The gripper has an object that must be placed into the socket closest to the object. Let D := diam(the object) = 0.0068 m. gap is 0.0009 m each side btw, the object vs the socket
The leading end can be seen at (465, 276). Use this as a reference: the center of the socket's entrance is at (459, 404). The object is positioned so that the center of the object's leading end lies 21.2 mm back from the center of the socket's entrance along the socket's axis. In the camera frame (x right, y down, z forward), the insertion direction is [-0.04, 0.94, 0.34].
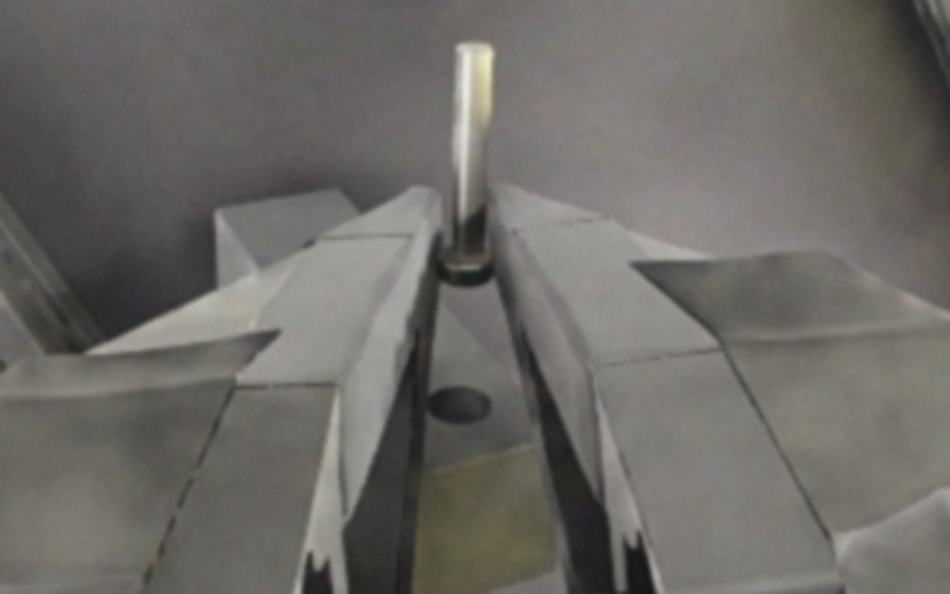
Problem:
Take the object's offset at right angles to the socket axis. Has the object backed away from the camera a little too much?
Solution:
No
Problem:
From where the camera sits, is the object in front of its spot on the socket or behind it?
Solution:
in front
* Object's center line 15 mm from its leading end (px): (468, 160)
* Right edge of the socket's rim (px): (492, 405)
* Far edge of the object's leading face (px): (465, 263)
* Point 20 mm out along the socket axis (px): (463, 265)
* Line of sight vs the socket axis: 57 degrees
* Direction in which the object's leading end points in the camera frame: [-0.03, 0.95, 0.32]
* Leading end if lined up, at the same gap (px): (463, 256)
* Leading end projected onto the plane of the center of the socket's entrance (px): (460, 427)
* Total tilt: 1 degree
